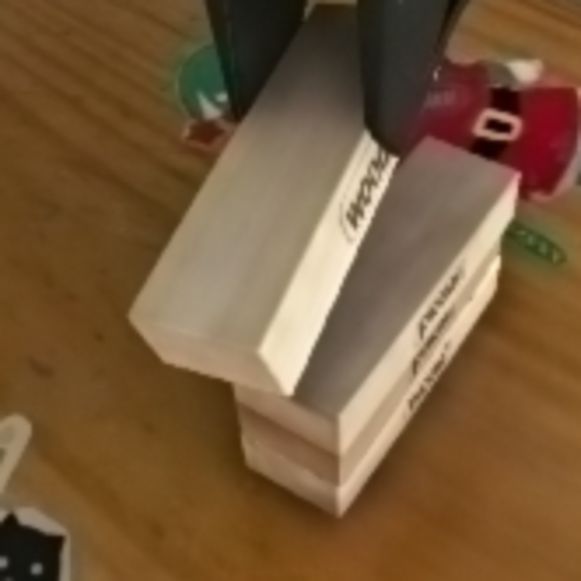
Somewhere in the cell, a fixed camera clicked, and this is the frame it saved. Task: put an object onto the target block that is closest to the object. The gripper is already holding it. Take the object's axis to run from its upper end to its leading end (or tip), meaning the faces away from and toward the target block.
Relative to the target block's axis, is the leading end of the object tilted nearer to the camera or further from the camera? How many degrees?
6° further

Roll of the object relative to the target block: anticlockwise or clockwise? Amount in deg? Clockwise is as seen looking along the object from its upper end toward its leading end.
10° anticlockwise

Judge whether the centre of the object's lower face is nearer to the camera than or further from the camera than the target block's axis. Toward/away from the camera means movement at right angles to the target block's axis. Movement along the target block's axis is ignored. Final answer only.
nearer

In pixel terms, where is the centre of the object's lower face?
(314, 200)

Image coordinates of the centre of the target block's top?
(389, 254)

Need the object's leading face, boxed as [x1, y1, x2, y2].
[162, 54, 443, 399]

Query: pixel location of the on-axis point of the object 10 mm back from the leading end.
(298, 162)

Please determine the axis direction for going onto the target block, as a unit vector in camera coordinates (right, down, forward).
[-0.06, 0.78, 0.62]

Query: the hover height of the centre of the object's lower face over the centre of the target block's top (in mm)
20.8

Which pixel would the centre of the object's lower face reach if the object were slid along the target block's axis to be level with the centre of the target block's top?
(317, 277)
